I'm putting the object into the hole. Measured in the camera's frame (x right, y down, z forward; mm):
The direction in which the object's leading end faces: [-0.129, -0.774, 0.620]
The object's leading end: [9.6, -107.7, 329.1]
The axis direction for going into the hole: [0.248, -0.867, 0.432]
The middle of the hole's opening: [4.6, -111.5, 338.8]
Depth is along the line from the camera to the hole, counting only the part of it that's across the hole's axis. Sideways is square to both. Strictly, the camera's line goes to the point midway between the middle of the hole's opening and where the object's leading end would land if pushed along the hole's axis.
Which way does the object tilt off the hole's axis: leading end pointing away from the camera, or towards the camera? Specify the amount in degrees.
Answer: away, 17.3°

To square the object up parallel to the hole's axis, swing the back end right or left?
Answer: left

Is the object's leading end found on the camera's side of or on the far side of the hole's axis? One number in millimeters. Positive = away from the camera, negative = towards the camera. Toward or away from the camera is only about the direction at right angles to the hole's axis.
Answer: -8.3

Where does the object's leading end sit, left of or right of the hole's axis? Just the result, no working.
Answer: right
